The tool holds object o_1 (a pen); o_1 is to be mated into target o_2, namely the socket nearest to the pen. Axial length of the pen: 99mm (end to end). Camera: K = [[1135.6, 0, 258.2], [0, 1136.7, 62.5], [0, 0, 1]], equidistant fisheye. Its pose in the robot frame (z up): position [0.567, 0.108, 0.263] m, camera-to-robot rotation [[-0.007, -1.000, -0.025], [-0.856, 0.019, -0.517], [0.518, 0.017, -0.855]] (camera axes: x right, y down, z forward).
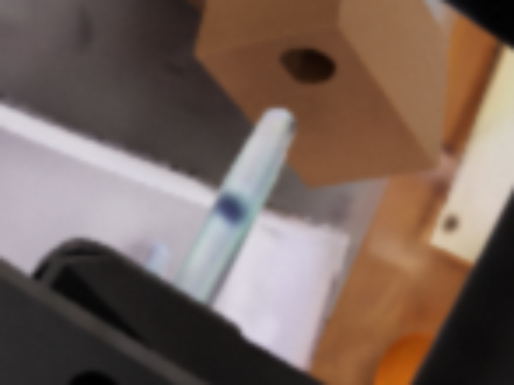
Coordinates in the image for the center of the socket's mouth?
(306, 66)
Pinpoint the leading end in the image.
(283, 115)
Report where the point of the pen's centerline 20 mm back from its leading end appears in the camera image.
(243, 194)
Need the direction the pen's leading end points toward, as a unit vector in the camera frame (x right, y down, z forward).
[0.38, -0.69, 0.61]
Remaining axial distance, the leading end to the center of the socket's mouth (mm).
8 mm
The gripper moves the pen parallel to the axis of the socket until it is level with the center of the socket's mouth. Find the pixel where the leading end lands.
(289, 81)
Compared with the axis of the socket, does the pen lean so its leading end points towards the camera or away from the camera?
away
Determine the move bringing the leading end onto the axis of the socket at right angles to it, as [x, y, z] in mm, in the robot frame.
[3.1, -0.3, 5.7]
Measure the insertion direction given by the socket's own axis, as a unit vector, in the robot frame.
[0.77, -0.46, -0.44]
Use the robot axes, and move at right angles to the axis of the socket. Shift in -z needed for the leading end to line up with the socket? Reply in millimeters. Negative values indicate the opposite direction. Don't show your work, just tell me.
-6
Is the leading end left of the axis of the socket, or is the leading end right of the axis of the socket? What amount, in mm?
3 mm left
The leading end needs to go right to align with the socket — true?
yes
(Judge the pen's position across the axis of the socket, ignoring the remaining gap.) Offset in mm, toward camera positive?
-6 mm
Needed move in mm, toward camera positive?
6 mm
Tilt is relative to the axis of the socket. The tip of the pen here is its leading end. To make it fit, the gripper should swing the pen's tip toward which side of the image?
Left
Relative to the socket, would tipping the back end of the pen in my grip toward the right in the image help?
Yes
